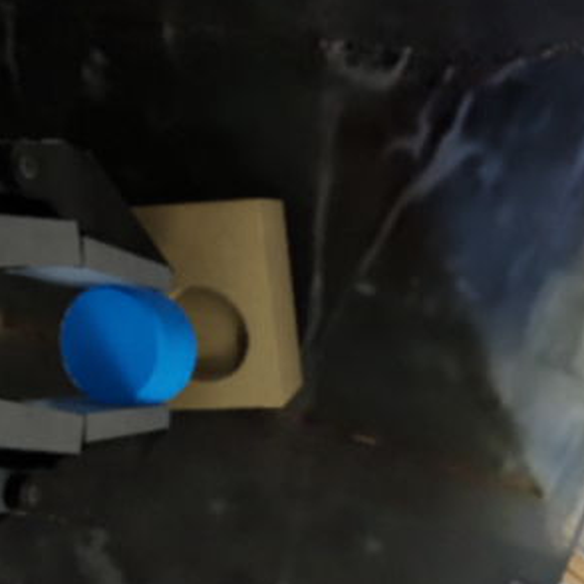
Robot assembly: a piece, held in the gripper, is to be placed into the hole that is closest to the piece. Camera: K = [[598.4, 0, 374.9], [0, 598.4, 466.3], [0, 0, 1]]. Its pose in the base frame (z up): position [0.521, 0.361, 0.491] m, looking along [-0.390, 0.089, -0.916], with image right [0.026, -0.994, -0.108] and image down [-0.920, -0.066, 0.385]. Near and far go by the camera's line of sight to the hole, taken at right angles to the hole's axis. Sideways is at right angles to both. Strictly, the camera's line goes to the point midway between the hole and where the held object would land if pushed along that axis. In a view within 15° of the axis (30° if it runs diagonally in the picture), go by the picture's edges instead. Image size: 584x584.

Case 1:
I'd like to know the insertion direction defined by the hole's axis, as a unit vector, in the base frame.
[0.00, 0.00, -1.00]

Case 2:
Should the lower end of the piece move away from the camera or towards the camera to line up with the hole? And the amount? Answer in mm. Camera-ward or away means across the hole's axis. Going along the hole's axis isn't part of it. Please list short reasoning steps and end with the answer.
Leading end at [146, 347], hole at [201, 335]
Gap along the axis ≈ 38.3 mm
Pushed straight in, it lands at [199, 323]
Its miss has a component of 4.2 px towards the camera
Scale that way ≈ 2.82 px/mm
Offset = 4.2 / 2.82 = 1.5 mm
Answer: away, 1.5 mm

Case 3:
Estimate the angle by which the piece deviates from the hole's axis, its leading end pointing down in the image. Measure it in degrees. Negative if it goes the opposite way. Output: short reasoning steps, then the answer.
Leading end at [146, 347]
10 mm back along its center line: [122, 346]
If it were straight, that would be at [127, 355]
The difference has a component of 10.6 px up in the image
At about 4.22 px/mm, that's 10.6 / 4.22 = 2.5 mm
Its back end leans asin(2.5 / 10) = 14° that way, so its leading end points down in the image
Answer: 14

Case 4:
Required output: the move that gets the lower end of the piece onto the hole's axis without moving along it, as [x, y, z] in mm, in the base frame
[-3.7, -0.1, 0.0]

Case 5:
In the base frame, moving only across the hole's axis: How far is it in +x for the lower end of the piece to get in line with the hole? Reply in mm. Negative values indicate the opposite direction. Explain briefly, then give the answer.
Move down in the image ≈ 3.4 mm, along [-0.90, -0.43, 0.00]
Move away from the camera ≈ 1.5 mm, along [-0.43, 0.90, 0.00]
x: 3.4 × -0.9 + 1.5 × -0.43 = -3.7 mm
Answer: -3.7

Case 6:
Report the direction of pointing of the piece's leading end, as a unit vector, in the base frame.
[-0.22, -0.12, -0.97]

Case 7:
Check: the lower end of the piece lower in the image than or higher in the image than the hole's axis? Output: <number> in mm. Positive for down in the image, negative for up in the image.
-3.4

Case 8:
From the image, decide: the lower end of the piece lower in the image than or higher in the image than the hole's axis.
higher
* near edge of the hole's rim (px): [242, 316]
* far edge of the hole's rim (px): [161, 353]
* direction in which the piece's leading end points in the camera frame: [0.22, -0.16, 0.96]
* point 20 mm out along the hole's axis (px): [176, 347]
